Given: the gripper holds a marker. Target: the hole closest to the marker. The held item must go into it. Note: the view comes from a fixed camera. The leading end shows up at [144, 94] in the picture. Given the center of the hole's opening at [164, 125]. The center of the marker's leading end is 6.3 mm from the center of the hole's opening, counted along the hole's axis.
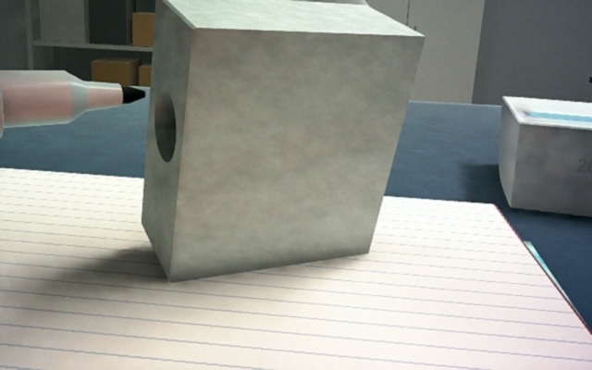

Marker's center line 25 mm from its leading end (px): [32, 98]
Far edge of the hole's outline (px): [154, 125]
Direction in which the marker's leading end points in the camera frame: [0.85, -0.11, 0.52]
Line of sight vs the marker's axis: 71 degrees
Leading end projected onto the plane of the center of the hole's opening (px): [170, 93]

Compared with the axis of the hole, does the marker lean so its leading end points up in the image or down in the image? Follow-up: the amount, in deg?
Up, 1 degree

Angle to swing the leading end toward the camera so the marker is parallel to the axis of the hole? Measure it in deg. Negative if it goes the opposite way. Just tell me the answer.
4

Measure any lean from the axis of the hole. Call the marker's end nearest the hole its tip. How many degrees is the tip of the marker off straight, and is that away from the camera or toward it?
4°, away from the camera

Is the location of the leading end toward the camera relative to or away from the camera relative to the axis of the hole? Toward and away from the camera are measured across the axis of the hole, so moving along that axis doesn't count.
Toward

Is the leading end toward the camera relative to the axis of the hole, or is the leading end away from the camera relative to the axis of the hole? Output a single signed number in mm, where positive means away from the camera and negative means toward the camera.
-5.8

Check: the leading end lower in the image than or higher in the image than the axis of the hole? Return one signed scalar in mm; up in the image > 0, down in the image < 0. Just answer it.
7.7

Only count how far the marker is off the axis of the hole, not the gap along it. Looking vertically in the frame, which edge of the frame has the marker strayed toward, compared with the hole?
The top edge
